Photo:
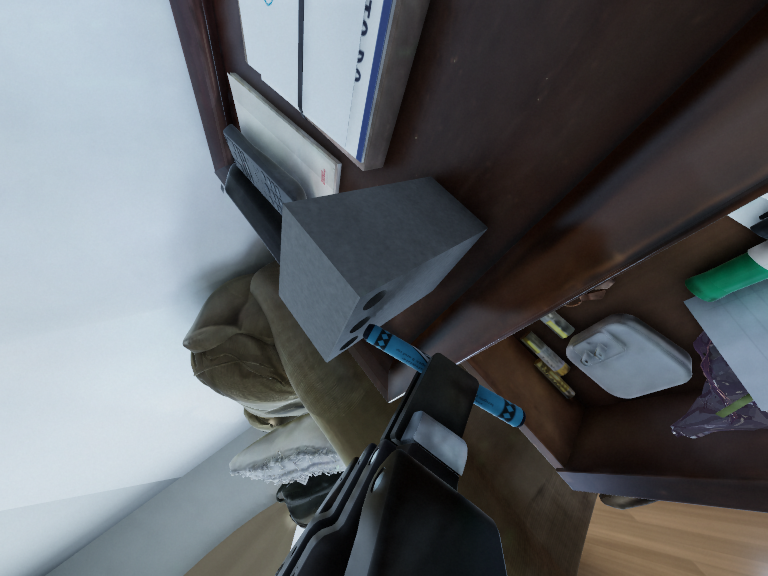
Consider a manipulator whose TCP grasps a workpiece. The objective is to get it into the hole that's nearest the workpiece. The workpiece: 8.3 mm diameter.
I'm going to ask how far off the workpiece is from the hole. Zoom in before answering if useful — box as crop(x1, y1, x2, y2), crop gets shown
crop(320, 300, 420, 400)
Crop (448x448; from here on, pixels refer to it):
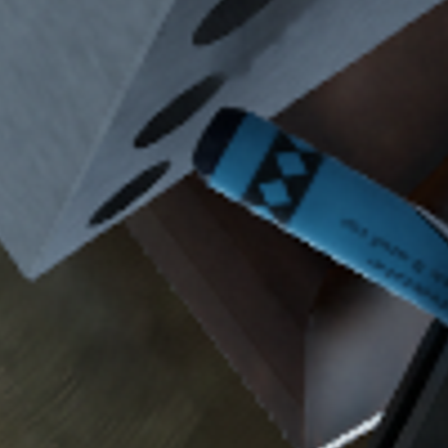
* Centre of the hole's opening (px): [180, 110]
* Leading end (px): [202, 131]
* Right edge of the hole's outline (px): [227, 73]
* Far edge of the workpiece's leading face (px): [202, 134]
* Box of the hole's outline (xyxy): [132, 71, 227, 149]
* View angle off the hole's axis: 78°
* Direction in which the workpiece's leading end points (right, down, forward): [-0.87, -0.49, 0.06]
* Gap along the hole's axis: 3 mm
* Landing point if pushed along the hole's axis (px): [186, 112]

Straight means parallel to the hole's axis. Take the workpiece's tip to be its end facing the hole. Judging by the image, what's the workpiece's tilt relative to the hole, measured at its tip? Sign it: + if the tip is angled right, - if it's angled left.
-21°

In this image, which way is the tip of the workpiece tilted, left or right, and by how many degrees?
Left, 21 degrees
